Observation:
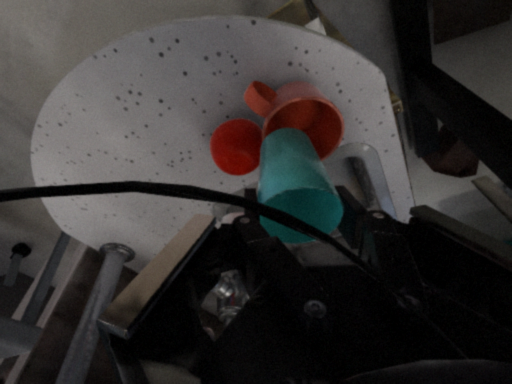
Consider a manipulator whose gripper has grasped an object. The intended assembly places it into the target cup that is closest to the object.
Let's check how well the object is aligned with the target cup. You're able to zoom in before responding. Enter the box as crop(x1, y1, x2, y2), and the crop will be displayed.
crop(180, 80, 360, 260)
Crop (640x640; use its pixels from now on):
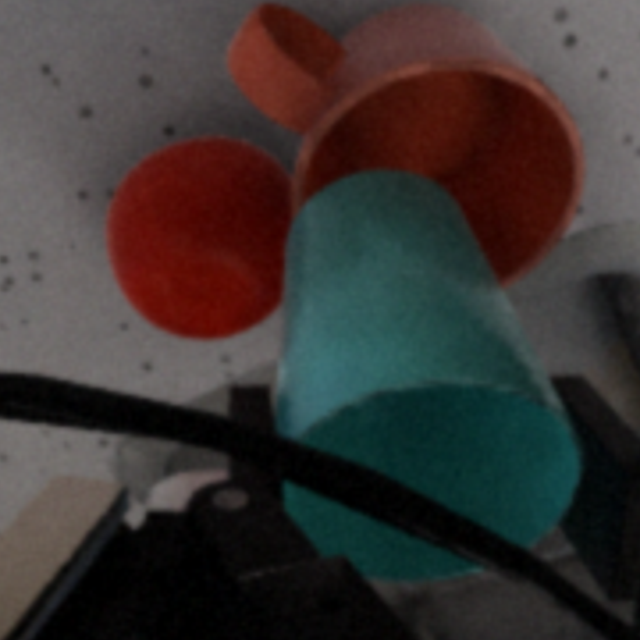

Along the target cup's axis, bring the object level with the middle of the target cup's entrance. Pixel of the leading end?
(374, 237)

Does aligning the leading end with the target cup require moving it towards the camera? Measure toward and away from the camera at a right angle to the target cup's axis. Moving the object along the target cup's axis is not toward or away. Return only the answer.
yes

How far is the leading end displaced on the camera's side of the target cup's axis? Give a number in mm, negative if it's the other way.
-5.7

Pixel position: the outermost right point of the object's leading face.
(466, 224)

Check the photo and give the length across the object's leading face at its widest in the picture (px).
183

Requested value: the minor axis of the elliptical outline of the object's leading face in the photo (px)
147

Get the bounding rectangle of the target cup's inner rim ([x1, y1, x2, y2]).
[301, 70, 573, 304]

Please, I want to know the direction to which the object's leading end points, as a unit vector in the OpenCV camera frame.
[-0.04, -0.70, 0.71]

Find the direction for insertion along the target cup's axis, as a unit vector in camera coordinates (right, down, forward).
[-0.02, -0.70, 0.71]

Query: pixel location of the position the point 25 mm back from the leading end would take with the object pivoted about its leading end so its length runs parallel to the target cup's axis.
(388, 325)

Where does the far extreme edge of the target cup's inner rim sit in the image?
(454, 301)

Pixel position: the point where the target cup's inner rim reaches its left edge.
(304, 230)

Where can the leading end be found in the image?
(375, 246)

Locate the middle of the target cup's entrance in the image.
(436, 199)

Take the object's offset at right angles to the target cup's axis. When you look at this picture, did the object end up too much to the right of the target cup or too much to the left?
left
